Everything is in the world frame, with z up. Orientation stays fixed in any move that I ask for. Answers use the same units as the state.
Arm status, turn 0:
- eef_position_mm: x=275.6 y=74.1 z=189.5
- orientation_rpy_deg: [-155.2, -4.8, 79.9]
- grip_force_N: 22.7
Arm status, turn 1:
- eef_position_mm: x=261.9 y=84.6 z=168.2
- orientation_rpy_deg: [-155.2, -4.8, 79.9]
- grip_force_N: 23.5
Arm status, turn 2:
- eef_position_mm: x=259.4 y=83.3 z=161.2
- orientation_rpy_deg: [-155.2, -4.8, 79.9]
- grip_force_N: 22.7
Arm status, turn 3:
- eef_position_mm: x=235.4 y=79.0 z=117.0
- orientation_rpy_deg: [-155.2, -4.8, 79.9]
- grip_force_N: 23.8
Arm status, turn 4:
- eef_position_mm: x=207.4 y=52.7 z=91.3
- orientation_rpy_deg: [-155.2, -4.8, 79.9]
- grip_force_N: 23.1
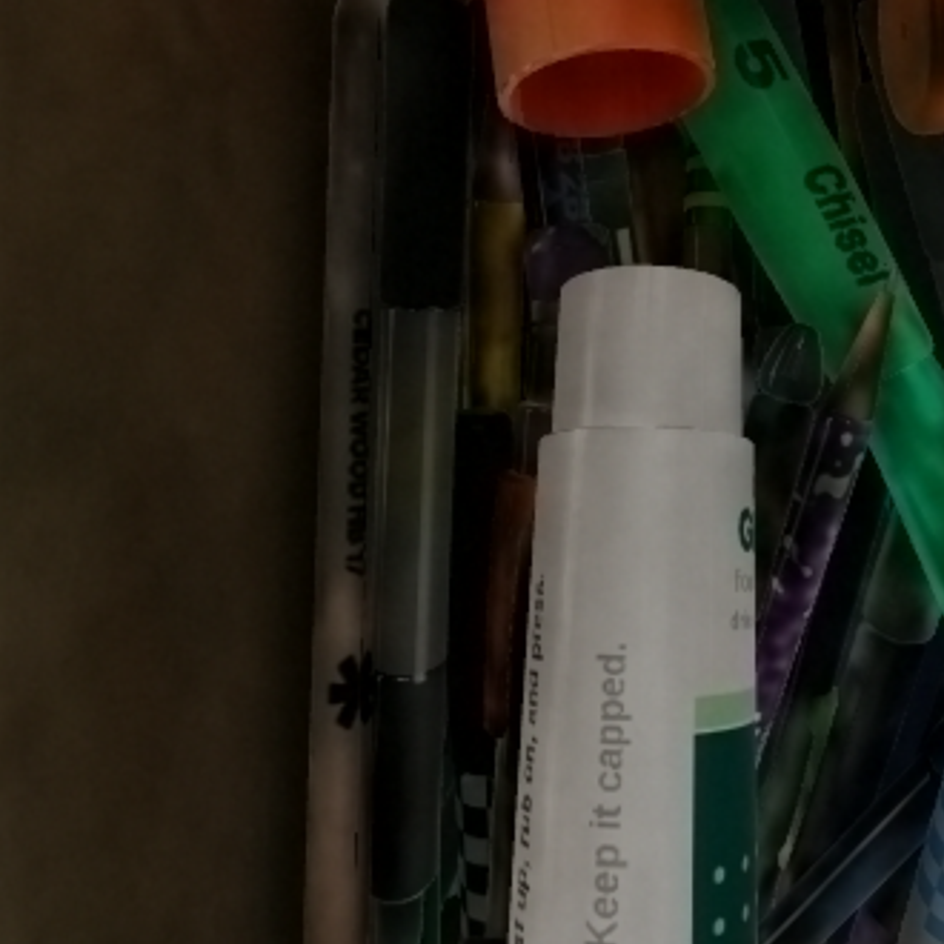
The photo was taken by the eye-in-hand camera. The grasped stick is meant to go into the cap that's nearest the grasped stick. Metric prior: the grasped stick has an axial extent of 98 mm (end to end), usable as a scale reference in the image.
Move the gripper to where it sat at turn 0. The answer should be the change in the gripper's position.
x=68.2 y=21.4 z=98.2
